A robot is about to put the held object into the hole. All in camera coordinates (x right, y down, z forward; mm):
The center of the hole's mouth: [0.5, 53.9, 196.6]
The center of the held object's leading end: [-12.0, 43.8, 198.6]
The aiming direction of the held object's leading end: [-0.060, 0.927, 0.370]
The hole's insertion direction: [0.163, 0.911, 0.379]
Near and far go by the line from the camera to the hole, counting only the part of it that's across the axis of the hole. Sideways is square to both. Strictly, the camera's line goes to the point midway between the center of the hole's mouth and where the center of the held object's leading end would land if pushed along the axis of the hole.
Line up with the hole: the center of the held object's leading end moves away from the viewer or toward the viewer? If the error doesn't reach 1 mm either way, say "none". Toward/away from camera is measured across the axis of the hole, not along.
Toward
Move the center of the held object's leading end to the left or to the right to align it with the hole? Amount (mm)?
Right, 9.9 mm
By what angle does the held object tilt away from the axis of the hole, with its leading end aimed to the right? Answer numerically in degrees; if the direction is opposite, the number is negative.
-13
